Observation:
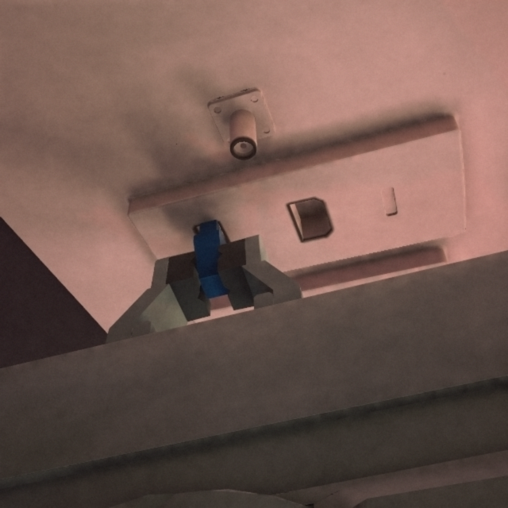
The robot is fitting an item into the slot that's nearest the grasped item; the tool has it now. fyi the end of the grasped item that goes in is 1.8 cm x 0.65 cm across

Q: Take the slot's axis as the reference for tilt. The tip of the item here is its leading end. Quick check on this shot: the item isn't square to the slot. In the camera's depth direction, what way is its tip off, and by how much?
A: Away from the camera, 11°
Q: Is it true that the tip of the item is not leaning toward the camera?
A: Yes
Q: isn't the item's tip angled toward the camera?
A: no
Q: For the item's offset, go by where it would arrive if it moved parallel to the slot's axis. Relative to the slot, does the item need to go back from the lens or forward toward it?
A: Back from the lens, 4.1 mm.
